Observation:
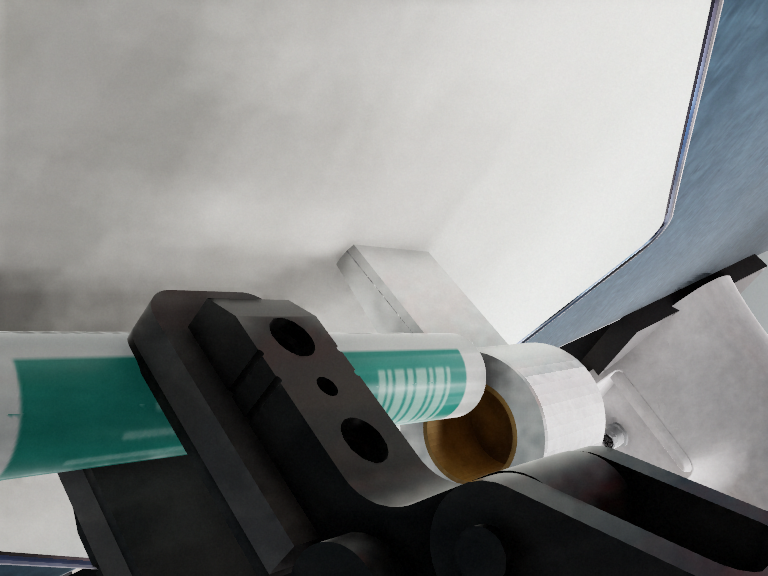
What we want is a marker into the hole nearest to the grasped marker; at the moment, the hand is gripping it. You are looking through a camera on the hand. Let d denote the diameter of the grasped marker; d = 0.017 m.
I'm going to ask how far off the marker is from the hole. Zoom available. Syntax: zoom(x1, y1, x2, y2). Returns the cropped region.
zoom(250, 190, 600, 540)
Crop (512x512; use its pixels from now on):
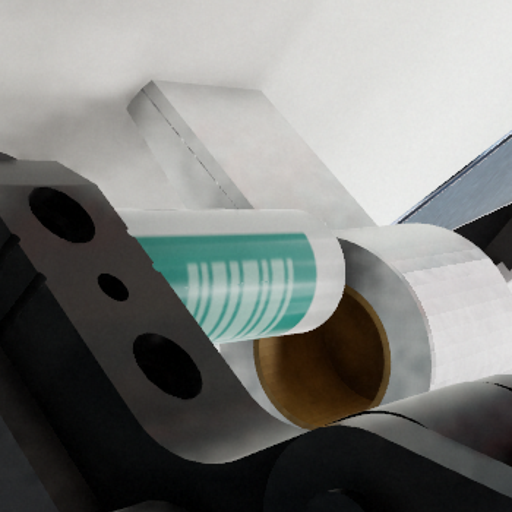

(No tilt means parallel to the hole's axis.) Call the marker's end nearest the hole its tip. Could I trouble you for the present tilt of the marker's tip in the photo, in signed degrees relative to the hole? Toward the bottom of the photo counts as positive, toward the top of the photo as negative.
+3°

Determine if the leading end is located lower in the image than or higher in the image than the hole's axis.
higher

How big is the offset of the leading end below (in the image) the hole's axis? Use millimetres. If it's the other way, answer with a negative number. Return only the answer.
-12

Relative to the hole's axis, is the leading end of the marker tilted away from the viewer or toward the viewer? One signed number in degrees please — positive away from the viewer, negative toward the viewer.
-3

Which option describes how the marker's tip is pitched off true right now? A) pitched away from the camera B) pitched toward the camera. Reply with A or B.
B

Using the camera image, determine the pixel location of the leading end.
(294, 270)

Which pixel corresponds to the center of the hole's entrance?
(319, 355)

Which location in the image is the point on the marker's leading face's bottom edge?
(305, 332)

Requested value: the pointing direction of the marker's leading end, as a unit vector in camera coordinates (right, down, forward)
[0.62, 0.05, 0.79]

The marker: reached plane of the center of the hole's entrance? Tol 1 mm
no

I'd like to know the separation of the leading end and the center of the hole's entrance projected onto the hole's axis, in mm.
3

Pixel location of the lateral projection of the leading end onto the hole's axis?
(307, 358)

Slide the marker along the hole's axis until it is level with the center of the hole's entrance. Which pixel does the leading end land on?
(306, 269)
